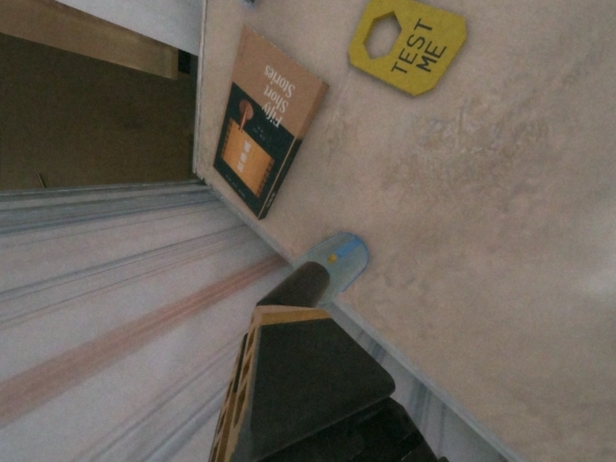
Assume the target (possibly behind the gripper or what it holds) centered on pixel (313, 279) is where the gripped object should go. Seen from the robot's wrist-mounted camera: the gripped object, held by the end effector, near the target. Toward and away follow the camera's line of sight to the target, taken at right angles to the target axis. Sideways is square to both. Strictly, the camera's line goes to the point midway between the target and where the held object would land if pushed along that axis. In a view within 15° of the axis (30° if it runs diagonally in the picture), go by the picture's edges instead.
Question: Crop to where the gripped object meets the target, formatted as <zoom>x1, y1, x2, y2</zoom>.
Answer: <zoom>230, 200, 370, 340</zoom>
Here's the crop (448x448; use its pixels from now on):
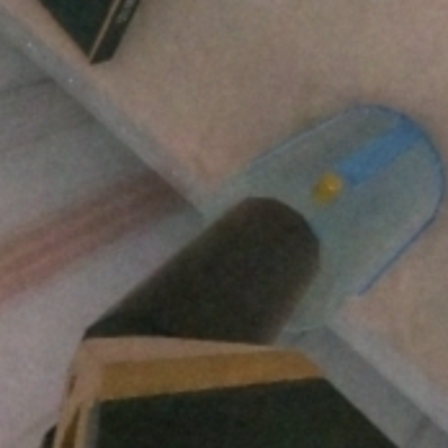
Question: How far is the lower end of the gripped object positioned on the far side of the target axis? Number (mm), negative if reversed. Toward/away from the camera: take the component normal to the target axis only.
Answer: -7
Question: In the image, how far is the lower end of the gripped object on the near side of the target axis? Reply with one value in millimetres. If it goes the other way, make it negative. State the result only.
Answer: +7
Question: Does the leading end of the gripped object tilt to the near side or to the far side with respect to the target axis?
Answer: Far side
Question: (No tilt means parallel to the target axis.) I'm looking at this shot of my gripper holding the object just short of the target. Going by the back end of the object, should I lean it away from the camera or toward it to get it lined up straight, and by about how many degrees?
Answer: Away from the camera, 14°
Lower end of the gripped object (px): (266, 250)
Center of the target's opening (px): (266, 255)
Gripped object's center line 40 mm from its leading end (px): (206, 319)
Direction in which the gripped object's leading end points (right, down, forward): [0.37, -0.20, 0.91]
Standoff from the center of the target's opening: 5 mm
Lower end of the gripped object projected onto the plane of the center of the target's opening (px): (277, 242)
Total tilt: 15°
